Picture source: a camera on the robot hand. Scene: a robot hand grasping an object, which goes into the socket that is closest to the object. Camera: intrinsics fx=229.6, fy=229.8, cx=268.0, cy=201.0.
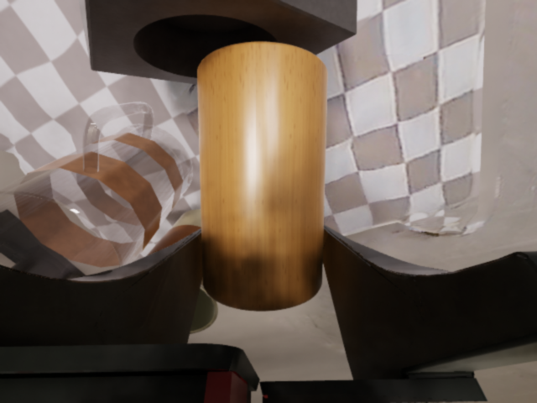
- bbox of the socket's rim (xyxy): [133, 14, 280, 79]
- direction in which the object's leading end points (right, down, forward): [0.00, -1.00, -0.10]
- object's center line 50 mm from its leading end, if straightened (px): (267, 165)
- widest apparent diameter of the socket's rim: 147 px
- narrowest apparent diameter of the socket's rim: 64 px
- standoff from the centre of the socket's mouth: 9.1 mm
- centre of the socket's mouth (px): (212, 56)
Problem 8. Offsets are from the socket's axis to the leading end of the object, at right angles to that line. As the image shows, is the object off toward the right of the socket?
Yes
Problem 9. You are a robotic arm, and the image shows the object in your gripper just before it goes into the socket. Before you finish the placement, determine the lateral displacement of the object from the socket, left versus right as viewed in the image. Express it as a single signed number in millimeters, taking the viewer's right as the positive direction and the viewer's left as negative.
+26.9 mm
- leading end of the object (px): (263, 76)
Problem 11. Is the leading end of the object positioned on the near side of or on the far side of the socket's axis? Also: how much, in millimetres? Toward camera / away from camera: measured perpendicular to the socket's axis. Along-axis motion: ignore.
far side, 5.1 mm
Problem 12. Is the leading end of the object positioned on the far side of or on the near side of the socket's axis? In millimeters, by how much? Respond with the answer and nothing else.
far side, 5.1 mm
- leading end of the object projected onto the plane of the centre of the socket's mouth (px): (262, 59)
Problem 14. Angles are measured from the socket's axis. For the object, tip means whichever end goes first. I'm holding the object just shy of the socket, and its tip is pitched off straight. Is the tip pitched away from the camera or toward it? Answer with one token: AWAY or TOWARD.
AWAY
